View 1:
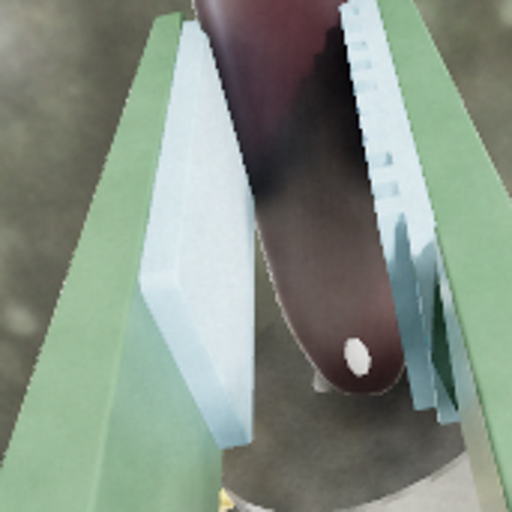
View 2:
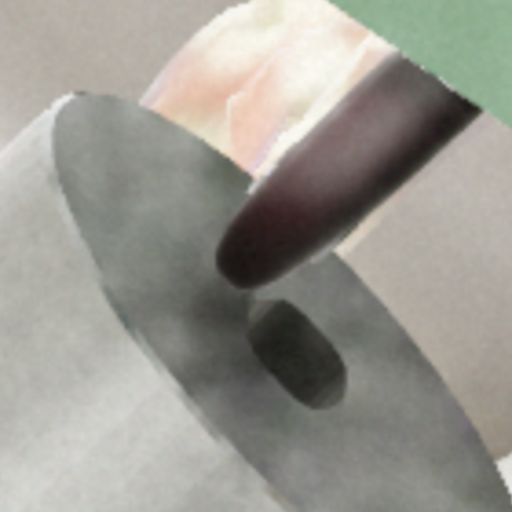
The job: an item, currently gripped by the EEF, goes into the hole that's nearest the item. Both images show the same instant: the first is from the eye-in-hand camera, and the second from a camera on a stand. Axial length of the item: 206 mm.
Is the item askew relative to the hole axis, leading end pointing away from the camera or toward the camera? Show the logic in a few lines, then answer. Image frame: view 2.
If it were straight, the item would be seen about 72° from end-on
It's seen about 58° from end-on
Its tail end leans 72 - 58 = 14° toward the camera, so its leading end points away from the camera
So: away

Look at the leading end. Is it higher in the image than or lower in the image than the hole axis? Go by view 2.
higher

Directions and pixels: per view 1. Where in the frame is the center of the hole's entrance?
[364, 361]

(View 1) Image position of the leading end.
[368, 387]

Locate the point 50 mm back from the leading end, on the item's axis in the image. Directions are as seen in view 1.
[296, 82]

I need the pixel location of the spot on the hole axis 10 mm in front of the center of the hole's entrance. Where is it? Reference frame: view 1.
[338, 316]

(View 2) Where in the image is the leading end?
[236, 268]

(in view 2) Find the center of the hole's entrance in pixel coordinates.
[297, 353]

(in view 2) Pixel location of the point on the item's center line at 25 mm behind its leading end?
[422, 95]

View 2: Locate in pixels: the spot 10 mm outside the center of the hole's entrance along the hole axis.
[379, 279]

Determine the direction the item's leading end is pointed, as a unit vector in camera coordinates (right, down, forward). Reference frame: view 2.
[-0.63, 0.57, 0.53]

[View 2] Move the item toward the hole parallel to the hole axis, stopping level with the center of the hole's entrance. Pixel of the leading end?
[223, 280]

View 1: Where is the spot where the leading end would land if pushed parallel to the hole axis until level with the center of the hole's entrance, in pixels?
[373, 395]

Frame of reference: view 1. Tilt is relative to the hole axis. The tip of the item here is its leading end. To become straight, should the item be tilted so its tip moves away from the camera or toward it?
It should be tilted so its tip moves toward the camera.

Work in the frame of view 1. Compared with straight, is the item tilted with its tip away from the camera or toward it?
It's tilted with its tip away from the camera.
